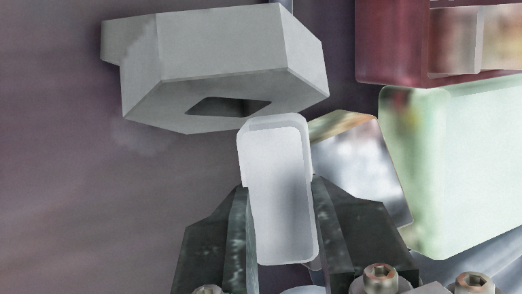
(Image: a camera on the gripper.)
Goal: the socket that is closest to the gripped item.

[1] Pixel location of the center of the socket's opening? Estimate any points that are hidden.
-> [228, 108]
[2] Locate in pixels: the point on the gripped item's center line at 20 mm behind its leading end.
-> [280, 186]
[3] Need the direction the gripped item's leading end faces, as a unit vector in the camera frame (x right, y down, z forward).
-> [-0.13, -0.96, -0.24]
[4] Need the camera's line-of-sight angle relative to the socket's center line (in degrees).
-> 73.0
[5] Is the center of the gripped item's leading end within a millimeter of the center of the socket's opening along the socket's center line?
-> no
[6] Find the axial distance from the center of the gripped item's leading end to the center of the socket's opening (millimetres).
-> 9.1
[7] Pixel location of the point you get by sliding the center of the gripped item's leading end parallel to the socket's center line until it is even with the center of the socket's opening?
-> [267, 86]
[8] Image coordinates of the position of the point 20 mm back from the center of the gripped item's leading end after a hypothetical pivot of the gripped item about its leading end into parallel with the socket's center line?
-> [280, 189]
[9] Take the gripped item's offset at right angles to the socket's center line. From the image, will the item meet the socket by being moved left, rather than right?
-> Yes
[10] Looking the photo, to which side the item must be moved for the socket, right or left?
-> Left
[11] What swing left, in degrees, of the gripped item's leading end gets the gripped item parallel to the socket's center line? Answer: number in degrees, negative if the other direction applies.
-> -0.8
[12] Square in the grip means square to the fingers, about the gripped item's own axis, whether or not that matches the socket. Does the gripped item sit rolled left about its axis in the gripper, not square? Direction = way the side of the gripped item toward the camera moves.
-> yes
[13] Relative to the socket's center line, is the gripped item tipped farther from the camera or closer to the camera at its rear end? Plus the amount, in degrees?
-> 26.0 deg farther
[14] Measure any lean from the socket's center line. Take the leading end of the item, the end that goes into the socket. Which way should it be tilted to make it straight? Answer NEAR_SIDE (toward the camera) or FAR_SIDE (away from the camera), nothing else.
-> FAR_SIDE
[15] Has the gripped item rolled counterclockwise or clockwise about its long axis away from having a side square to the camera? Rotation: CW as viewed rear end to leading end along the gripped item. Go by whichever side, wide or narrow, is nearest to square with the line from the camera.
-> counterclockwise
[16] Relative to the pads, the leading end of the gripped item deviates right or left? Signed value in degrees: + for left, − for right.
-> -0.2
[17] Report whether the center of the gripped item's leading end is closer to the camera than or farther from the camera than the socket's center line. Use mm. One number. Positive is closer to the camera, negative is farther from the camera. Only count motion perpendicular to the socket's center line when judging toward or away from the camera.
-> 15.5
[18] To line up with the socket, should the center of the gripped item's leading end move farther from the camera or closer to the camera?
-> farther
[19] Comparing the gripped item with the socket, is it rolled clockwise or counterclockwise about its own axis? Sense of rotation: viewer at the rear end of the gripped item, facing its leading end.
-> counterclockwise
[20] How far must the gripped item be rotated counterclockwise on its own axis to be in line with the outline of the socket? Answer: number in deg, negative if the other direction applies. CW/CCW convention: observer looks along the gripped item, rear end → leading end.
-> -43.1
